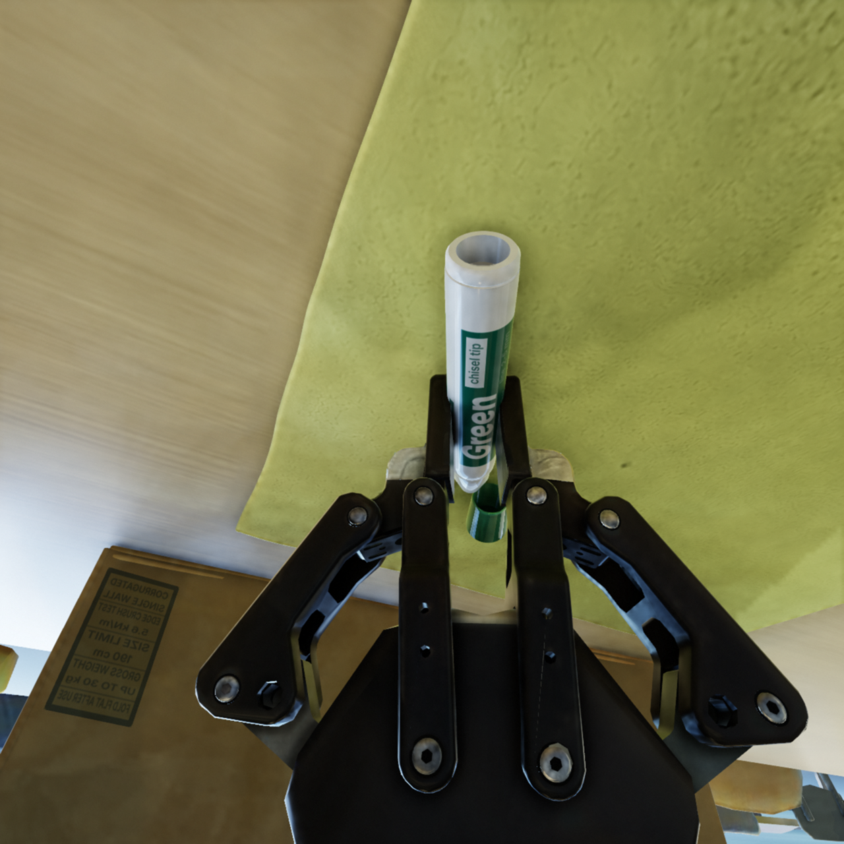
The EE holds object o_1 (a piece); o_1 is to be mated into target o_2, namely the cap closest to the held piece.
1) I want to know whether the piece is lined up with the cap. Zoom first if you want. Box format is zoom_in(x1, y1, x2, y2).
zoom_in(360, 410, 540, 590)
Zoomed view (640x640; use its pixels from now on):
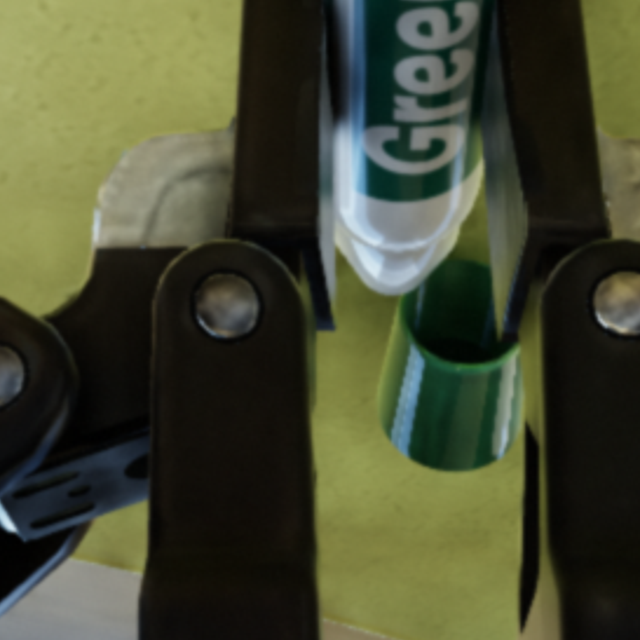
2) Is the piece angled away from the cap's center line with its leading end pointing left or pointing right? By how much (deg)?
1° right
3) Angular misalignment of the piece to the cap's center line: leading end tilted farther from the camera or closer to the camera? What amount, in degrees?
5° farther
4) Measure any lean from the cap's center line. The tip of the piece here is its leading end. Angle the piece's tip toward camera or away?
toward
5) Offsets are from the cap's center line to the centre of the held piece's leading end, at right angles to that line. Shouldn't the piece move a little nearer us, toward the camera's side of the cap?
No
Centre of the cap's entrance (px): (464, 312)
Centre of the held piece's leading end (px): (391, 264)
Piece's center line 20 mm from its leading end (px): (397, 169)
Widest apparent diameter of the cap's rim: 123 px
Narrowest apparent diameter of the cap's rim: 101 px
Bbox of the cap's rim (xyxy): [403, 261, 524, 365]
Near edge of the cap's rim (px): (458, 364)
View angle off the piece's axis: 30°
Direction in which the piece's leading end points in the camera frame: [0.05, 0.61, 0.79]
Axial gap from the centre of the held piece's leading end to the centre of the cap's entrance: 12 mm
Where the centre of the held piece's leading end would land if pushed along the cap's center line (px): (386, 322)
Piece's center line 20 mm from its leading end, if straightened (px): (402, 157)
